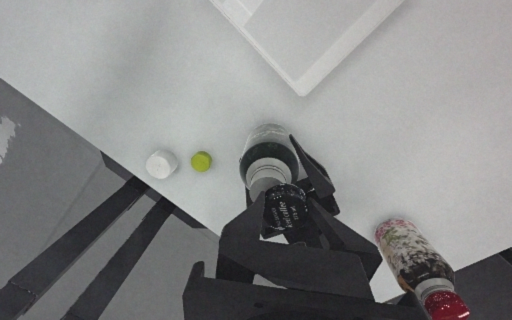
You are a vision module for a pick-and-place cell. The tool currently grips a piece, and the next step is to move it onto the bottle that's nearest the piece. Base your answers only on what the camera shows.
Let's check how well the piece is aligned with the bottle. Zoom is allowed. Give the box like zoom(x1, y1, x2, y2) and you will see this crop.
zoom(220, 120, 350, 250)
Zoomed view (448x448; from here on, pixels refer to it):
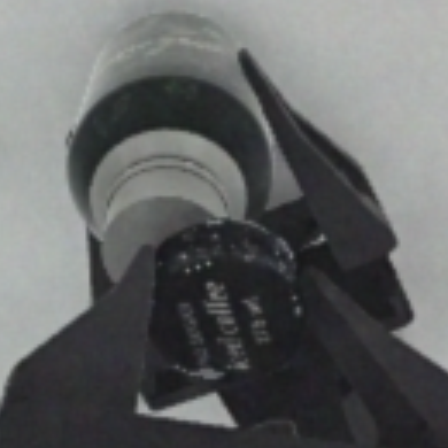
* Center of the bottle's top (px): (165, 253)
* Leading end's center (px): (220, 278)
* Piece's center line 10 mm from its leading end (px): (223, 303)
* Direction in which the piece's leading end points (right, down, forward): [0.06, -0.45, 0.89]
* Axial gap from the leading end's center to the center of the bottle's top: 0.43 cm
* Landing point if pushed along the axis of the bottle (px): (220, 268)
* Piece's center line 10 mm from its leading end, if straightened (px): (222, 301)
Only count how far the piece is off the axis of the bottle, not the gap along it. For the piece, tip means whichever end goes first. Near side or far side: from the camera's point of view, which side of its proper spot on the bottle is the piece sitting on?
Far side
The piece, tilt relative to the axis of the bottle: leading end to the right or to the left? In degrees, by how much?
1 degree left
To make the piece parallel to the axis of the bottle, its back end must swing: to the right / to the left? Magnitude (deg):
1 degree left
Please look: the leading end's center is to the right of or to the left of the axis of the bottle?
Right
